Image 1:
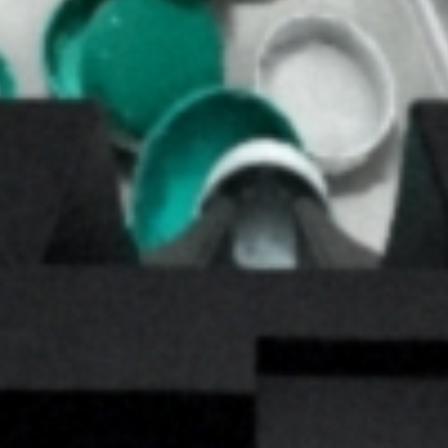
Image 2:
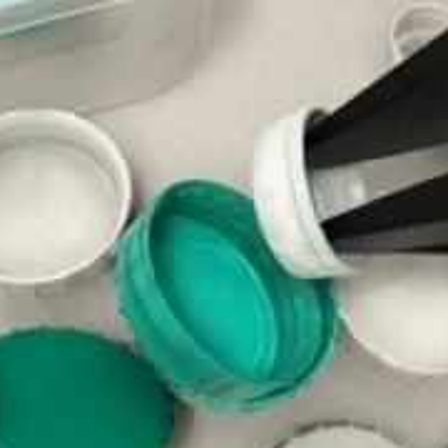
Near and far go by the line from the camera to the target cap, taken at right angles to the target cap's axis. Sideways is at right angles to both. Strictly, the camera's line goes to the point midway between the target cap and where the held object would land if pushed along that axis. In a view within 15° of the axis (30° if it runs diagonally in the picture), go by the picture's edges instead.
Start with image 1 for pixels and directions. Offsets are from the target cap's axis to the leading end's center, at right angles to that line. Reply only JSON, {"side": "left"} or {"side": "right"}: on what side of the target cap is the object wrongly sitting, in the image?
{"side": "right"}

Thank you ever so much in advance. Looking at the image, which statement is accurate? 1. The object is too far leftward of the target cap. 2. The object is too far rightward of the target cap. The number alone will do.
2

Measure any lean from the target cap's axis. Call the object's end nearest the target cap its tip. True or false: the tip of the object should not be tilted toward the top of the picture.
True

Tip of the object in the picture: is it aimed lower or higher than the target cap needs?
higher

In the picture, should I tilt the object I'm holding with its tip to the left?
Yes

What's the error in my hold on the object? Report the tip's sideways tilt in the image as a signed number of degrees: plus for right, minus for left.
15°

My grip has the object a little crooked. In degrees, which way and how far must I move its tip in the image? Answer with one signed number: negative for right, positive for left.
15°

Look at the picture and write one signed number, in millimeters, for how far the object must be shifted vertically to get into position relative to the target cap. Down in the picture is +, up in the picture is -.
+2.4 mm

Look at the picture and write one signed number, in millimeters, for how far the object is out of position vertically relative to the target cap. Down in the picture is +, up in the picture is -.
-2.4 mm

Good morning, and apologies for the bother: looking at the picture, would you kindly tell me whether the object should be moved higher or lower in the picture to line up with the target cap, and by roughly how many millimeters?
Lower, by 2.4 mm
